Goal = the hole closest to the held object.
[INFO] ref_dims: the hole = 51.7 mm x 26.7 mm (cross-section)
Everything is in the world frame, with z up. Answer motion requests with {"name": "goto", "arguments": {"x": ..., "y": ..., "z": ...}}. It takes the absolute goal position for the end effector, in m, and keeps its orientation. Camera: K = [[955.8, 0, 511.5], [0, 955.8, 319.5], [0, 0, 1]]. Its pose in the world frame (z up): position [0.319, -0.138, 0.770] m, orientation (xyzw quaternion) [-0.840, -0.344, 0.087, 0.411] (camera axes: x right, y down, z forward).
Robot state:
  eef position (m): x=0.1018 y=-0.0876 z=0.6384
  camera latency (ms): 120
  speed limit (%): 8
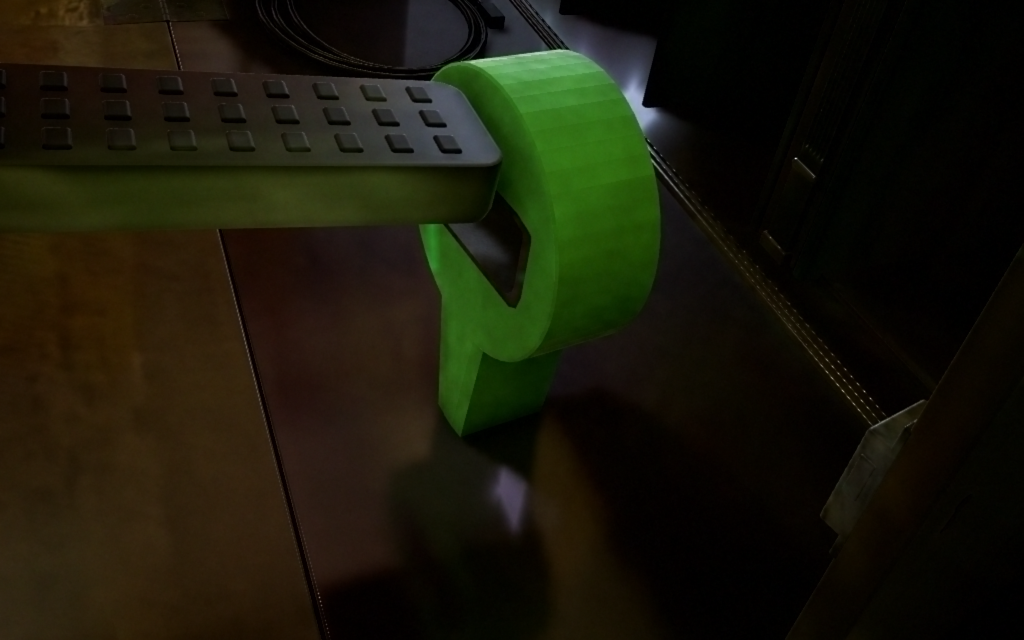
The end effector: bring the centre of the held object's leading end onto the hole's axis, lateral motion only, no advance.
{"name": "goto", "arguments": {"x": 0.0984, "y": -0.0864, "z": 0.6123}}
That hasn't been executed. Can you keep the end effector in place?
{"name": "goto", "arguments": {"x": 0.1018, "y": -0.0876, "z": 0.6384}}
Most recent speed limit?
8%
